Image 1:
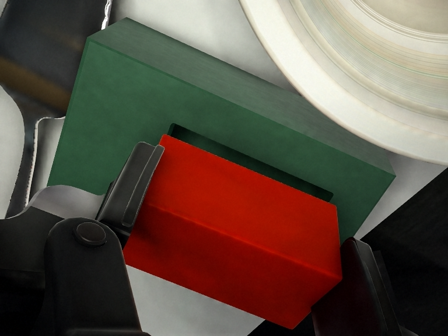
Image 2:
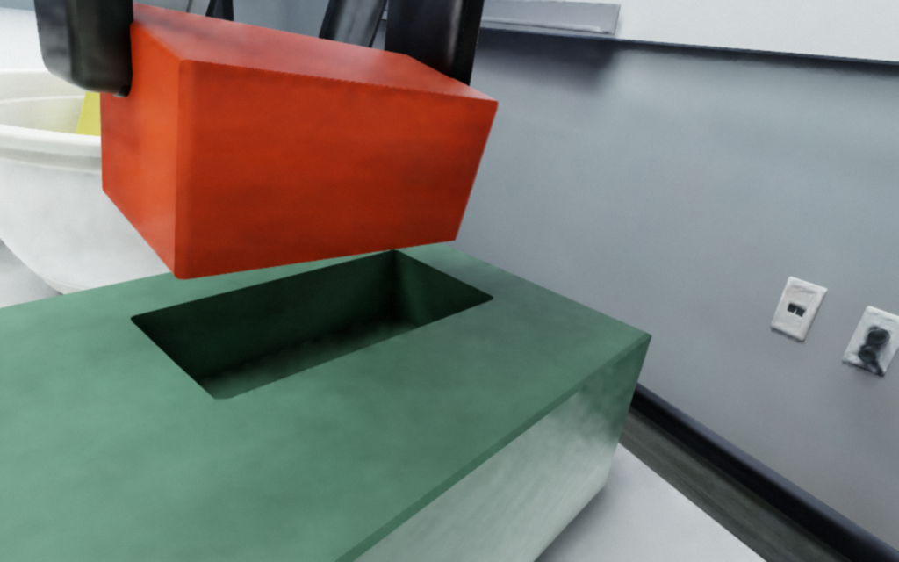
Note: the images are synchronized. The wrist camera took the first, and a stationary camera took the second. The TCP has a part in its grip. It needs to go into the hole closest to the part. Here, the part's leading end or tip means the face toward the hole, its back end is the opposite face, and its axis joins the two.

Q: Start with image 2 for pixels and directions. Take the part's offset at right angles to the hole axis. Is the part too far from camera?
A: Yes
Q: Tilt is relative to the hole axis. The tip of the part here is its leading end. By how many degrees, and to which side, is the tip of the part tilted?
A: 9° to the left
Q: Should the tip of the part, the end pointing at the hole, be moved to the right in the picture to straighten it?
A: Yes
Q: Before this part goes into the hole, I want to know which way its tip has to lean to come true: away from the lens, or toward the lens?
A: Toward the lens
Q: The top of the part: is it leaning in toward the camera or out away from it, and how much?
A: In toward the camera, 8 degrees
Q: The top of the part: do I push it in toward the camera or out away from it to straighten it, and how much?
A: Out away from the camera, 8 degrees
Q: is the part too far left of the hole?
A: yes
